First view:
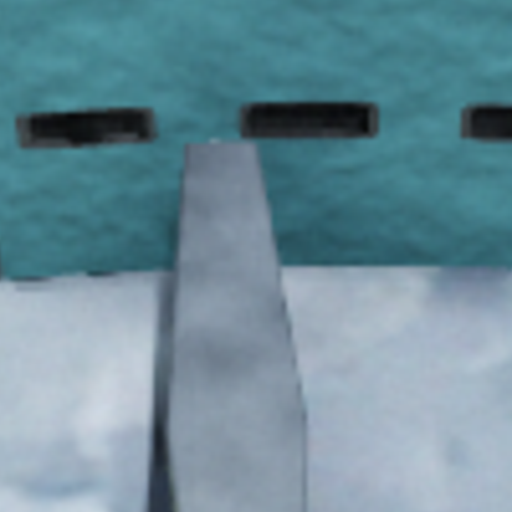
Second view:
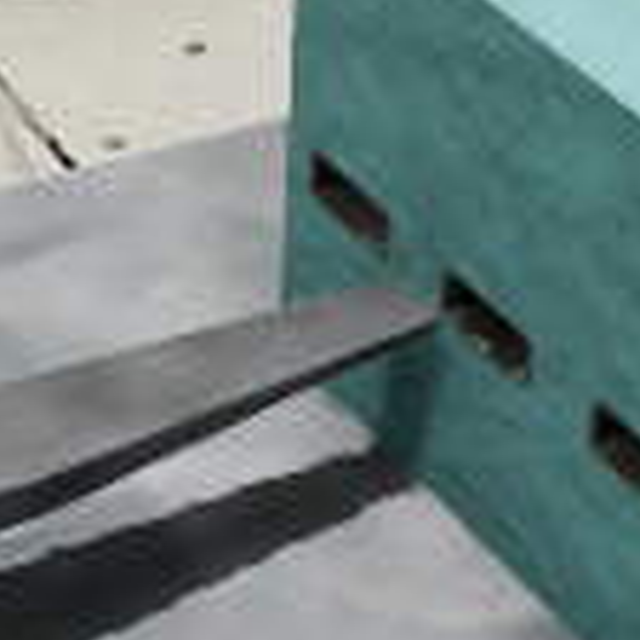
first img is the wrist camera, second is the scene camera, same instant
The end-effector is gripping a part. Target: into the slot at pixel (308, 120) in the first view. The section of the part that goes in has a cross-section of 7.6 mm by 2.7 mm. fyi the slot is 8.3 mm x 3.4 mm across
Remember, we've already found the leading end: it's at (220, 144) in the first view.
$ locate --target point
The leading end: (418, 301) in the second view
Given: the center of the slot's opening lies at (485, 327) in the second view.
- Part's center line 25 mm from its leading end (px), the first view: (234, 386)
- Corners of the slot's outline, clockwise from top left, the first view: (247, 105), (369, 104), (368, 136), (248, 137)
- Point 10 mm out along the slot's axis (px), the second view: (353, 377)
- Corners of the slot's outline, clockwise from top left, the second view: (449, 270), (528, 340), (522, 385), (445, 314)
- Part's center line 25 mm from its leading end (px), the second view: (76, 426)
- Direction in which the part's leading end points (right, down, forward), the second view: [0.81, -0.32, 0.50]
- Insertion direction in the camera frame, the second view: [0.81, -0.32, 0.49]
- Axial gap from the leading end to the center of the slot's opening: 0.7 mm
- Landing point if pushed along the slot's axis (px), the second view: (427, 298)
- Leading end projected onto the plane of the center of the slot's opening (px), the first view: (219, 138)
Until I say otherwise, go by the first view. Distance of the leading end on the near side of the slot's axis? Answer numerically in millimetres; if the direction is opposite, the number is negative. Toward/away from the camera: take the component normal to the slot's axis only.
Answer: -1.5
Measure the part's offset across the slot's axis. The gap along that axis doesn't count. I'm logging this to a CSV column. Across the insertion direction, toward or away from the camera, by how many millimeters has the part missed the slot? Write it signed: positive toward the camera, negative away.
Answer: -1.5
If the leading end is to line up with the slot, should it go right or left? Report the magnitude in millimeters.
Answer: Right, 6.2 mm
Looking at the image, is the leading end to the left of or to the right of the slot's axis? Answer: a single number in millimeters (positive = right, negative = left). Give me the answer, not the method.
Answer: -6.2
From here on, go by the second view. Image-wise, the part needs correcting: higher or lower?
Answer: Lower
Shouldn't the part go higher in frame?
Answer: No
